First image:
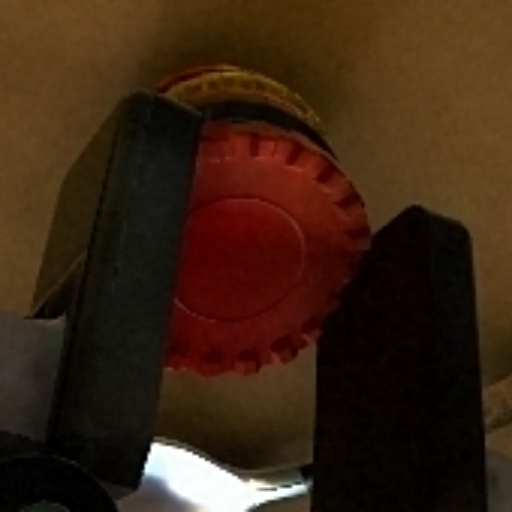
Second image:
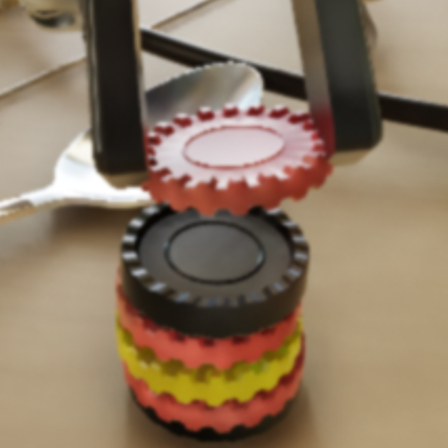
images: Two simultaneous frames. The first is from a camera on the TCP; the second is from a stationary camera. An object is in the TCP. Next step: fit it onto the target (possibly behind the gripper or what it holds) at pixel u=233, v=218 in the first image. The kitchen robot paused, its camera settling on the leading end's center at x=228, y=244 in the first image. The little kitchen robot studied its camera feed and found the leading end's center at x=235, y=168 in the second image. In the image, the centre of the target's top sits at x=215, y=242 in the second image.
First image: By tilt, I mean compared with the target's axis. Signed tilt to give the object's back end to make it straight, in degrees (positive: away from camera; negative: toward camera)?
-10°
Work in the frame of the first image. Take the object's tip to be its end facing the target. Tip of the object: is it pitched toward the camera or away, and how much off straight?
Toward, 10°
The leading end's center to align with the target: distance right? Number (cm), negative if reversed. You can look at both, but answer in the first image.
0.17
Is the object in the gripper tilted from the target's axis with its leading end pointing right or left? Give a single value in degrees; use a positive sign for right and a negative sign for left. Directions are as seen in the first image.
0
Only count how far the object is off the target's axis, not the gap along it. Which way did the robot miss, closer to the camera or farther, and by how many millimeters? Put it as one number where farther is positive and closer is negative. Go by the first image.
-2.1 mm
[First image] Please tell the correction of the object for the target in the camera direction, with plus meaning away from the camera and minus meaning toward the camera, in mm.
+2.1 mm
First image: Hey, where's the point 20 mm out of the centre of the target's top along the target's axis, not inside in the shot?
x=255, y=272
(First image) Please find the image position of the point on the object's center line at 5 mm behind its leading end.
x=236, y=265
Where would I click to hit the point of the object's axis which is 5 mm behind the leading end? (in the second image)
x=233, y=140
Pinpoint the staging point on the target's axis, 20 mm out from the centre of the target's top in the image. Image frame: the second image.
x=220, y=136
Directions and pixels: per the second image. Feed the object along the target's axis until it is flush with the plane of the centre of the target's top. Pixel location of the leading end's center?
x=231, y=243
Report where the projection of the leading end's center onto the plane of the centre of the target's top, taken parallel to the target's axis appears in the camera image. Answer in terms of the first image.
x=216, y=208
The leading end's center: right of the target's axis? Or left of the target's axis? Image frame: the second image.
Right
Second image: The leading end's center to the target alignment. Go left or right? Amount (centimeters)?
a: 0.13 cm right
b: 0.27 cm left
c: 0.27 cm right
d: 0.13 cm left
b
